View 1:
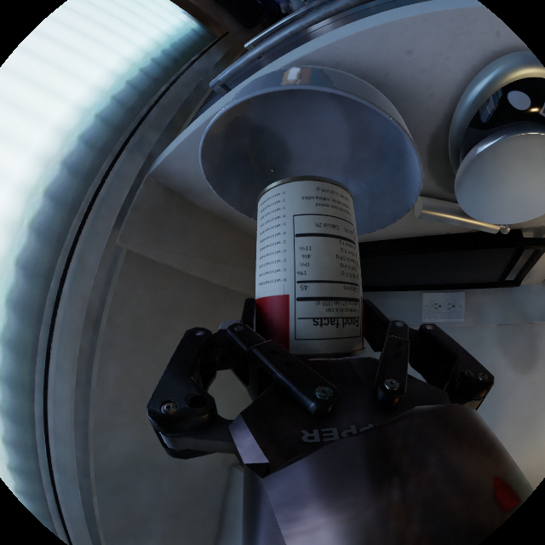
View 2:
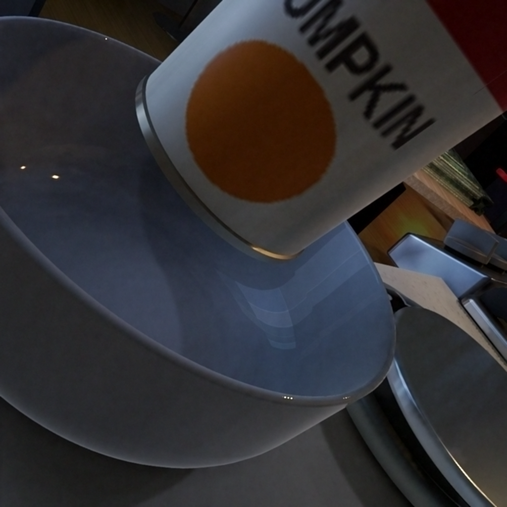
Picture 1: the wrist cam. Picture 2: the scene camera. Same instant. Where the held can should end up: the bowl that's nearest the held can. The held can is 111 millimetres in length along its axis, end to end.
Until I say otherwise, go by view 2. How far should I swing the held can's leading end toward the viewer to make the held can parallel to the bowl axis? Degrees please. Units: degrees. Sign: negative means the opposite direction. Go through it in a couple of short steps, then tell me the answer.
If it were straight, the held can would be seen about 69° from end-on
It's seen about 67° from end-on
Its back end leans 69 - 67 = 2° toward the viewer, so its leading end points away from the viewer
Answer: 2
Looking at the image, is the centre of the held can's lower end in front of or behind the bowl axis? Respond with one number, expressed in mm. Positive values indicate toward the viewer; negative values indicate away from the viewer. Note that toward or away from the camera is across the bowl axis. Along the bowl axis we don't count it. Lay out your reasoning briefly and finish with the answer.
View 2: leading end at (227, 166), bowl at (209, 184)
View 1: leading end at (305, 204), bowl at (308, 186)
Let g be the gap along the axis, d the offset away from view 2's camera, and s the offset to the right in view 2
s ≈ 0.8 mm
In view 2 it looks 8.6 mm out along the axis: 0.91 g + 0.41 d = 8.6
In view 1 it looks 14.6 mm out along the axis: 0.78 g - 0.62 d + 0.09 s = 14.6
Solving: g = 12.8 mm, d = -7.4 mm
Answer: 7.4
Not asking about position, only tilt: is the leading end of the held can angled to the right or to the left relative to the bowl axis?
left
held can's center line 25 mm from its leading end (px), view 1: (306, 233)
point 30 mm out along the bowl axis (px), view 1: (303, 217)
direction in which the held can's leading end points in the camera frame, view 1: [0.01, -0.97, 0.23]
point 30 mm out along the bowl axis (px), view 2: (261, 119)
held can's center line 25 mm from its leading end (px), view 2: (283, 118)
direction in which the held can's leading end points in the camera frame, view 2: [-0.73, 0.52, 0.45]
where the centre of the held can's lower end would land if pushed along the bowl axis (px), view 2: (205, 193)
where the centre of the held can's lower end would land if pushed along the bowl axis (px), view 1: (307, 191)
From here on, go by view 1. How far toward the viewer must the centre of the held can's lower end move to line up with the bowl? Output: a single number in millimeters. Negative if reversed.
7.5
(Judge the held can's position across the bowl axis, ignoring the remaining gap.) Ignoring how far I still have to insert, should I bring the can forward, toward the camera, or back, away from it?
I should bring it forward.
